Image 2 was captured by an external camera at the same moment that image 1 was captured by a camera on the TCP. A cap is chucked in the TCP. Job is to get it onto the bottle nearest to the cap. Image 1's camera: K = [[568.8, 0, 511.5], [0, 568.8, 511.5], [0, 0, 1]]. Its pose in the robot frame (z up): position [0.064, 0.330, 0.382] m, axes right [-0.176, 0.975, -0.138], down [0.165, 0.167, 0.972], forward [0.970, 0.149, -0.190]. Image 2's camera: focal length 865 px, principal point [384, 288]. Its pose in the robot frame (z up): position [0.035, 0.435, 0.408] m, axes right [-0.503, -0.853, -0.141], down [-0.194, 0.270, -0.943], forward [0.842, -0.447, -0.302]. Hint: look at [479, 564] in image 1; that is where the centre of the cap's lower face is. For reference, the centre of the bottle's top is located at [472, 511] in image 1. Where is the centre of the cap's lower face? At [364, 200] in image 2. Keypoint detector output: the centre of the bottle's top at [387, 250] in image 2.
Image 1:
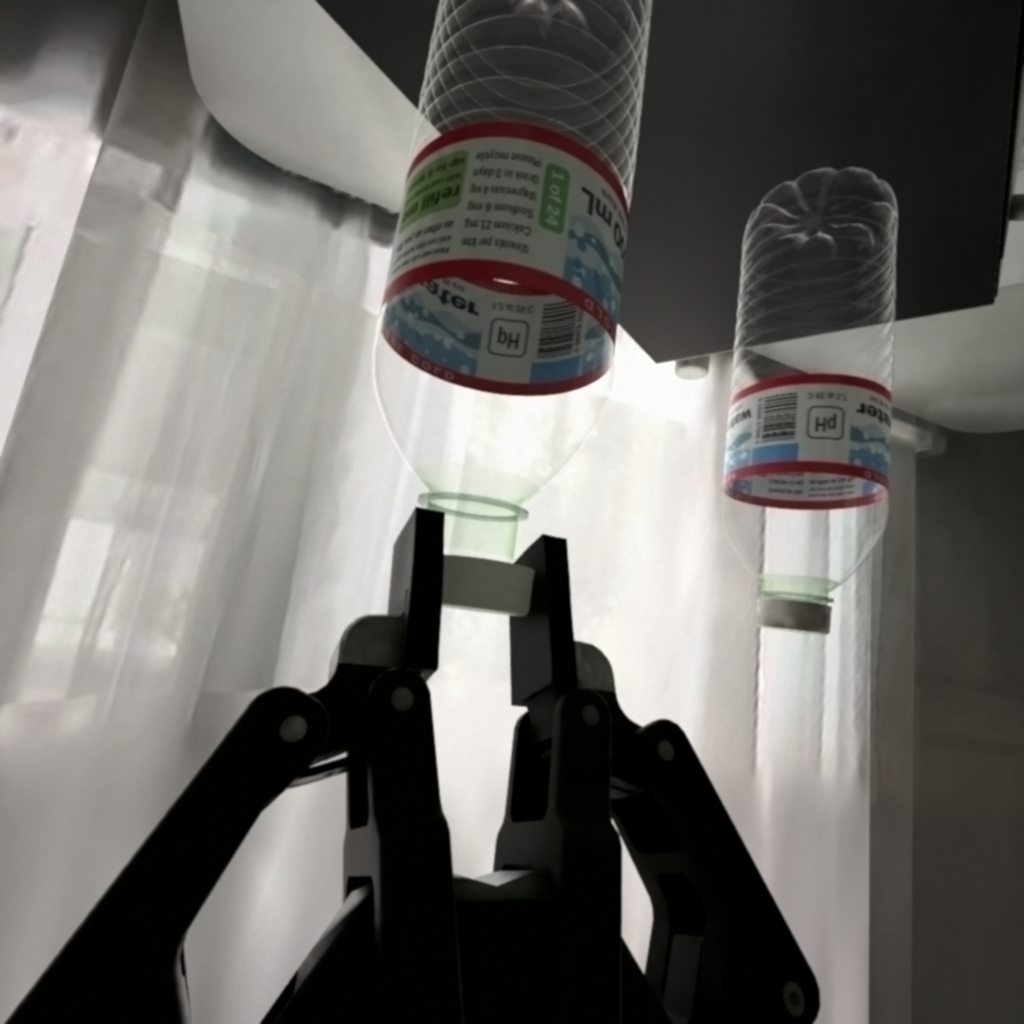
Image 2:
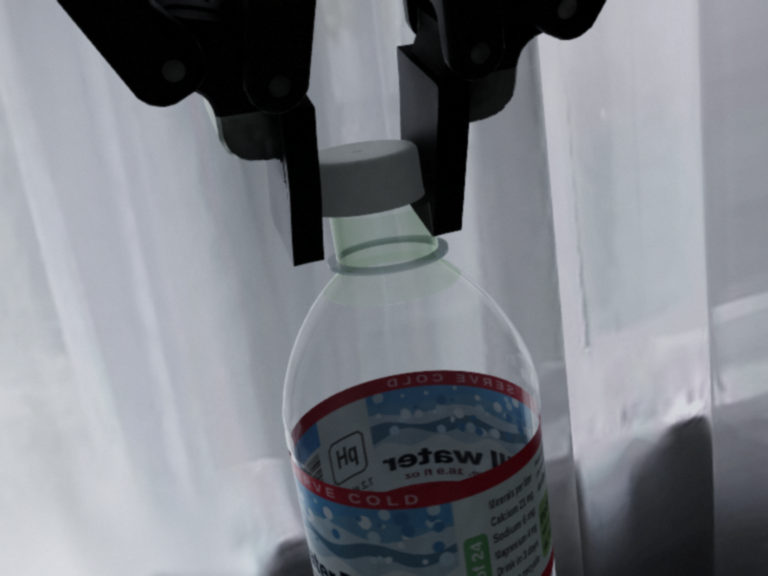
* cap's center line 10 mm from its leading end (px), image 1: [473, 604]
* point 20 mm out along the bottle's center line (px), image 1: [460, 590]
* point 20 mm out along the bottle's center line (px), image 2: [374, 165]
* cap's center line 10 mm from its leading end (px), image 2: [357, 156]
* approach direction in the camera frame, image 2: [0.14, 0.94, 0.30]
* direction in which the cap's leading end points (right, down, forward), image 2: [0.14, 0.94, 0.32]
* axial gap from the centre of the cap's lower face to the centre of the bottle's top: 12.9 mm
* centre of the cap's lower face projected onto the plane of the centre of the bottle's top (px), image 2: [372, 254]
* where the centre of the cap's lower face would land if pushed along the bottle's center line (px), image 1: [487, 514]
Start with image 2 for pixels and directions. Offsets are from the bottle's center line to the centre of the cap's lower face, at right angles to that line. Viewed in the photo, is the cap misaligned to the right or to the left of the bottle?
Left
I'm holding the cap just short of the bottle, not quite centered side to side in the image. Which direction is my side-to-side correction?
Rightward.
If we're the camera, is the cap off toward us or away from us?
toward us
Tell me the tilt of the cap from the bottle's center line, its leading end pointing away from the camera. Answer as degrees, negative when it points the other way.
+1.3
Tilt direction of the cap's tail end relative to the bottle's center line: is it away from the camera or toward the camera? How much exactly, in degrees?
1.3 degrees toward
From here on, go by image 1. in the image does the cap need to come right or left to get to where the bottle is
left
